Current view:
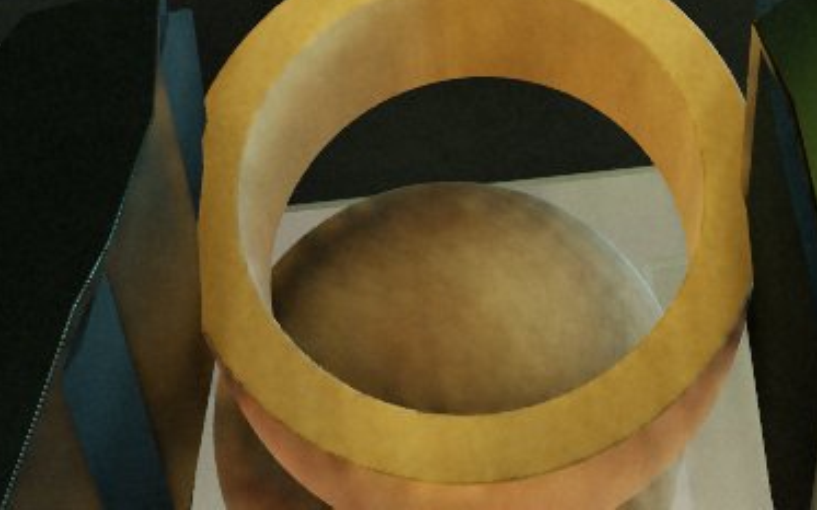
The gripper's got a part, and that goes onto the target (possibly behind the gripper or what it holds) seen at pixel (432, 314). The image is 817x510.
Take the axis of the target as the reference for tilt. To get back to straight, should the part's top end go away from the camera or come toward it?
Away
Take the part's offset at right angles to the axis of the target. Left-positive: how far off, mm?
-4 mm
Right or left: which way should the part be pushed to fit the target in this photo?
It should be pushed to the left.
